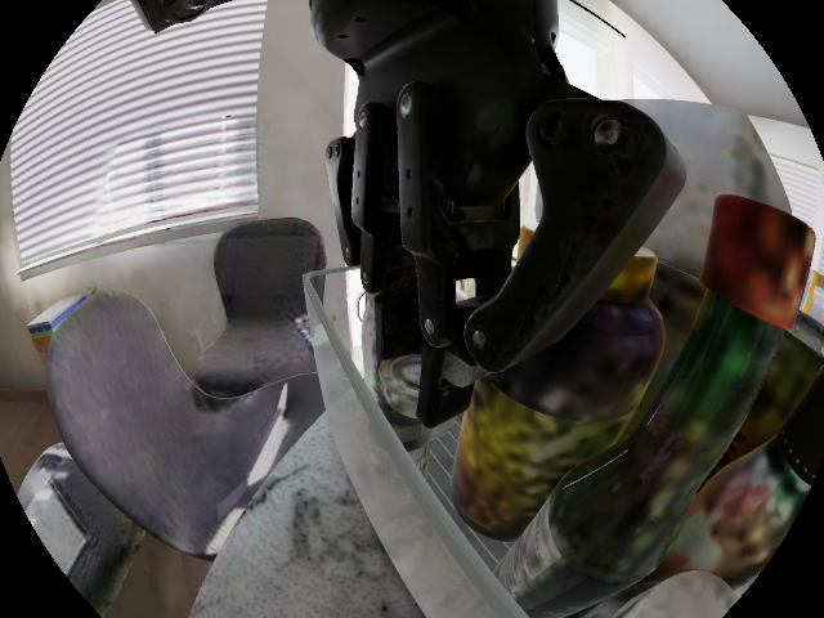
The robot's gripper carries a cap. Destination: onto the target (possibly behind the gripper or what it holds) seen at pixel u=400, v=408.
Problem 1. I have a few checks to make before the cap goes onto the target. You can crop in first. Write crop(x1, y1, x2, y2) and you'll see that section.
crop(340, 330, 480, 470)
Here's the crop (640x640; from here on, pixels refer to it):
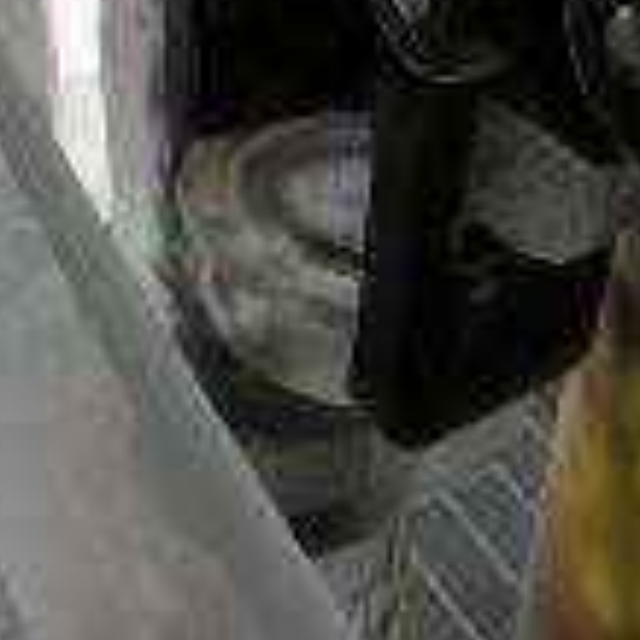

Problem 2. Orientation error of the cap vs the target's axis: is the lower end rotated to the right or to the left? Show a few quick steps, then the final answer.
Lower end at (360, 306)
10 mm back along its center line: (378, 218)
If it were straight, that would be at (364, 221)
The difference has a component of 14.0 px to the right
At about 11.46 px/mm, that's 14.0 / 11.46 = 1.2 mm
Its top leans asin(1.2 / 10) = 7° that way, so its lower end points to the left
Answer: left

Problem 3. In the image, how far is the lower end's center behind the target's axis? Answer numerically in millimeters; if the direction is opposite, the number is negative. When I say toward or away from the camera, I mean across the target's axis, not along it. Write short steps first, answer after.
Lower end at (360, 306), target at (278, 362)
Gap along the axis ≈ 6.6 mm
Pushed straight on, it lands at (357, 358)
Its miss has a component of 5.8 px away from the viewer
Scale that way ≈ 7.26 px/mm
Offset = 5.8 / 7.26 = 0.8 mm
Answer: 0.8

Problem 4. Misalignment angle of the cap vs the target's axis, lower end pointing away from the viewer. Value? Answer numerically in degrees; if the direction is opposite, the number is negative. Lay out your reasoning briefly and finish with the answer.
If it were straight, the cap would be seen about 48° from end-on
It's seen about 52° from end-on
Its top leans 52 - 48 = 4° away from the viewer, so its lower end points toward the viewer
Answer: -4

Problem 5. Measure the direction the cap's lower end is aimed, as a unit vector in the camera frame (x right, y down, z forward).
[-0.15, 0.92, 0.37]
